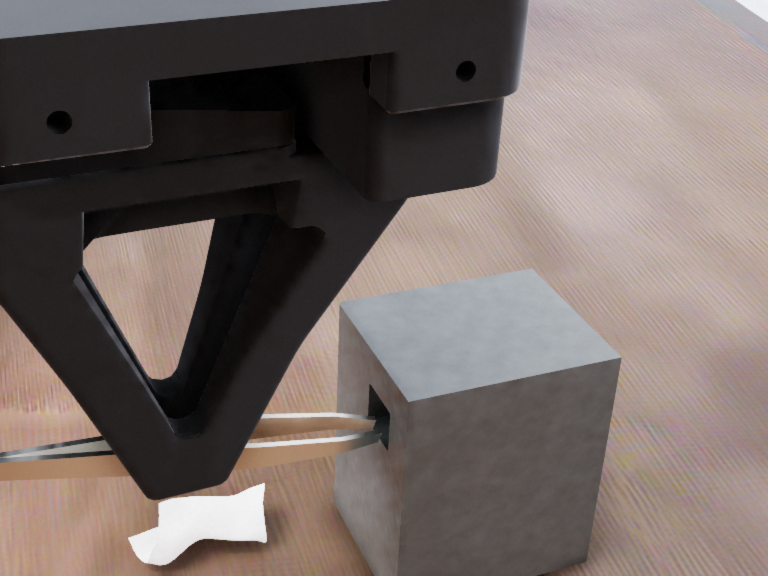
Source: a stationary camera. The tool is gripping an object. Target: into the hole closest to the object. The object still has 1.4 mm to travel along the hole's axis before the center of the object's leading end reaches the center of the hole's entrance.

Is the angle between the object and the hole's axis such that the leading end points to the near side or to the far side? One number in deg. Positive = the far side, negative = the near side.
6
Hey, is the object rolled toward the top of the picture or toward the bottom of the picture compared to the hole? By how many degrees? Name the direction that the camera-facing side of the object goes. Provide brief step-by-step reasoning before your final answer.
Across its leading end, its midline runs from (372, 419) to (380, 438)
Matched to the hole, that would run from (371, 422) to (381, 436)
So it's rolled about 14° toward the bottom of the picture
Answer: 14 deg down
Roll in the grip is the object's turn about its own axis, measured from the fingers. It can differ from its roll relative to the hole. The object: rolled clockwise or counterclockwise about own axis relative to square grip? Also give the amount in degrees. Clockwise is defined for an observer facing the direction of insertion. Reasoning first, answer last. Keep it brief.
Across its leading end, its midline runs from (372, 419) to (380, 438)
Square in the fingers, that would run from (371, 421) to (381, 436)
So it's rolled about 13° clockwise
Answer: 13 deg clockwise
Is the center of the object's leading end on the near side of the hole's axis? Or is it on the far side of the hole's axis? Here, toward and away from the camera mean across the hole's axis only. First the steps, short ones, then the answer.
Leading end at (376, 429), hole at (378, 417)
Gap along the axis ≈ 1.4 mm
Pushed straight in, it lands at (382, 427)
Its miss has a component of 2.0 px to the near side
Scale that way ≈ 1.69 px/mm
Offset = 2.0 / 1.69 = 1.2 mm
Answer: Near side
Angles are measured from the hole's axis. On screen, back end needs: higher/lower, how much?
Lower, 6°
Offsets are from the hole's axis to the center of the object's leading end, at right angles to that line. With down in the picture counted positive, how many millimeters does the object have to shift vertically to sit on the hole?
-2.2 mm
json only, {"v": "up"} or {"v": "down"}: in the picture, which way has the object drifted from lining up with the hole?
{"v": "down"}
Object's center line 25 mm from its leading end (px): (252, 441)
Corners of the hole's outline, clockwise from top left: (369, 382), (390, 413), (388, 451), (367, 420)
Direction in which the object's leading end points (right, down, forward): [0.90, -0.04, 0.43]
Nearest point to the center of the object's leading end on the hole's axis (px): (372, 418)
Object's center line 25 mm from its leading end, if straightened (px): (250, 456)
